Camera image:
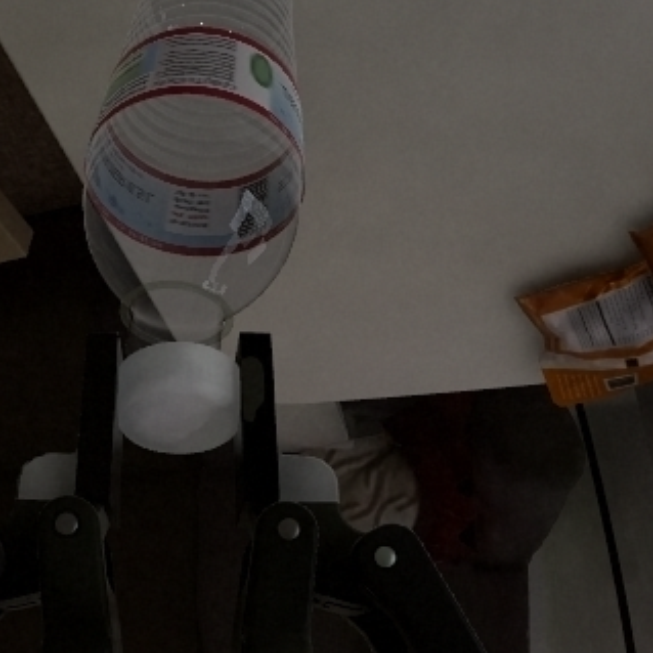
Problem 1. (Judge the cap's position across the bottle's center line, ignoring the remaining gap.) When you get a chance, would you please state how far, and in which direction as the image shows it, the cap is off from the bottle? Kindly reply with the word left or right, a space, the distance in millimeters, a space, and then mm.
right 2 mm

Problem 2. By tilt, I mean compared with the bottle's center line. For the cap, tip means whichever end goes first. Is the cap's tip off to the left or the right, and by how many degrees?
The left, 5°

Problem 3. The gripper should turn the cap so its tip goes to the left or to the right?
So the tip goes to the right.

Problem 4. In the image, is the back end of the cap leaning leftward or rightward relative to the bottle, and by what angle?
Rightward, 5°

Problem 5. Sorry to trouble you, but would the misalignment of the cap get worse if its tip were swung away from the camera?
Yes

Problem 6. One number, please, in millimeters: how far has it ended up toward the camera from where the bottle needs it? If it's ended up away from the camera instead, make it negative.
+3 mm

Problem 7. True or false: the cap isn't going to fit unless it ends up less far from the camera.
False
